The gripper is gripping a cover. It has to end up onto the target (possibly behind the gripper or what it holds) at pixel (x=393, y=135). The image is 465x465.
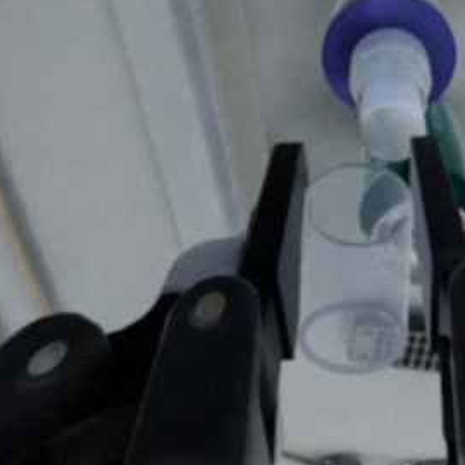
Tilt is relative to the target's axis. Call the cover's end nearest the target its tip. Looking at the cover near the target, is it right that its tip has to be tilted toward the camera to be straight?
No
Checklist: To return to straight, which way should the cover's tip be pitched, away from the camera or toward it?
The tip should be pitched 4° away from the camera.
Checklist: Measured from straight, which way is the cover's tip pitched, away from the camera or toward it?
The tip is pitched 4° toward the camera.
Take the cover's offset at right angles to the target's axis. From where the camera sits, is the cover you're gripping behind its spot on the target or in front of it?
Behind
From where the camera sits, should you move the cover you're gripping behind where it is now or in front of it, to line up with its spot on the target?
In front
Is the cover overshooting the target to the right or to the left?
left
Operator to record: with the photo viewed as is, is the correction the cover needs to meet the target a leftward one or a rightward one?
Rightward
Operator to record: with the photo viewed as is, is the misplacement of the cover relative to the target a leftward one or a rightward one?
Leftward
